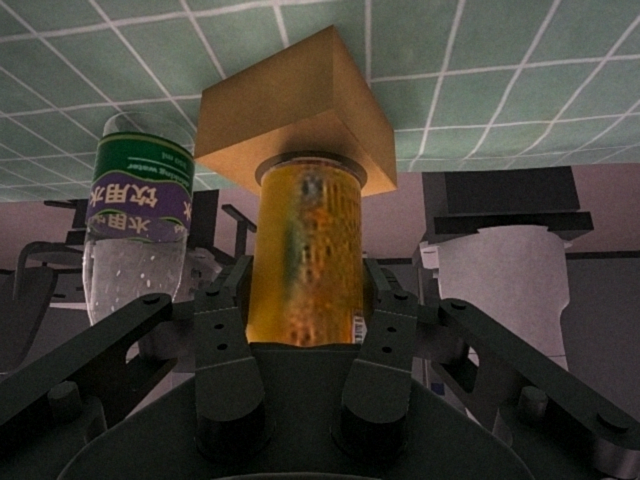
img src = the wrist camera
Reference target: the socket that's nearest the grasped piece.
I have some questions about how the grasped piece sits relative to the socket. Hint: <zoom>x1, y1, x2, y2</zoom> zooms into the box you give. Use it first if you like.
<zoom>90, 10, 470, 390</zoom>
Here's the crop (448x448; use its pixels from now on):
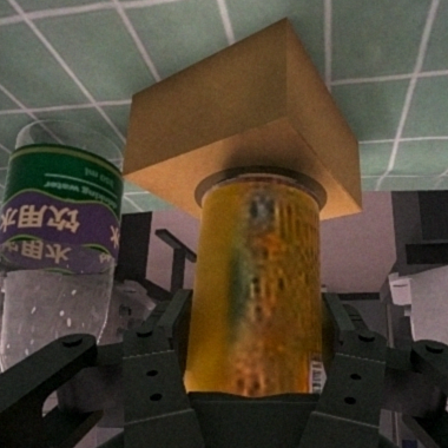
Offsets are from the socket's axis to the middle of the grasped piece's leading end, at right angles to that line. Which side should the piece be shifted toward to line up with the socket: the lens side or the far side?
the far side
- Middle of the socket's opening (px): (260, 201)
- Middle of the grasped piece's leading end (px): (261, 206)
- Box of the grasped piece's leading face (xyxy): [201, 175, 320, 229]
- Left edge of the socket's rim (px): (207, 199)
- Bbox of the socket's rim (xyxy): [207, 173, 314, 222]
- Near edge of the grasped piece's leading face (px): (262, 175)
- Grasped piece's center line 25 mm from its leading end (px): (258, 262)
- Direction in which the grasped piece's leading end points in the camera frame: [0.03, -0.96, 0.29]
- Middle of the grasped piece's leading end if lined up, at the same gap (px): (260, 230)
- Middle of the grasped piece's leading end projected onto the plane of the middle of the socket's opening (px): (262, 173)
